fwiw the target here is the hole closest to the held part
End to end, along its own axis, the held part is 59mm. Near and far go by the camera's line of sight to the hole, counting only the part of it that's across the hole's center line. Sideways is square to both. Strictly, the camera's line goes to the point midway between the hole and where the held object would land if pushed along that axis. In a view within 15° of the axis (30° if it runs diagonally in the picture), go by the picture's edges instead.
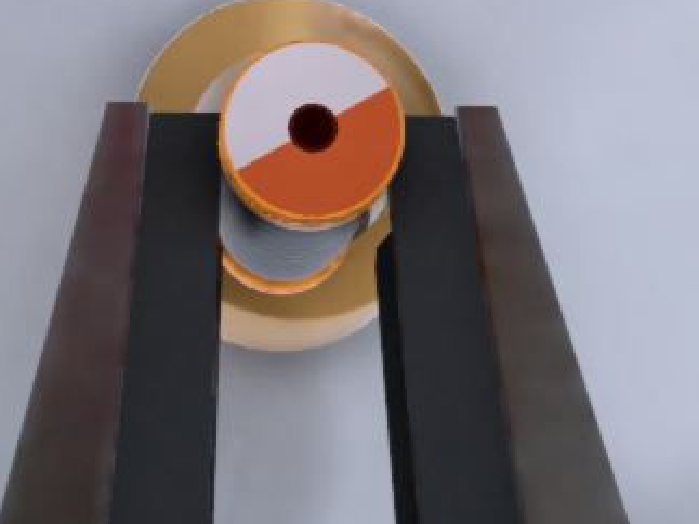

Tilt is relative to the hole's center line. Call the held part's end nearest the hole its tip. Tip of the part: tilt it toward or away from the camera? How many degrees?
Toward, 6.4°
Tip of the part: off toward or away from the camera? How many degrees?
Away, 6.4°
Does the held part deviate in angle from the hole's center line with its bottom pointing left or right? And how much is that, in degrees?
right, 1.0°
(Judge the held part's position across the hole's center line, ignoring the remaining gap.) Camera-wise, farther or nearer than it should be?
Nearer
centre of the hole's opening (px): (291, 151)
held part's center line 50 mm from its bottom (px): (307, 145)
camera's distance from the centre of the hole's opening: 24.5 cm
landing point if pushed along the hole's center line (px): (272, 243)
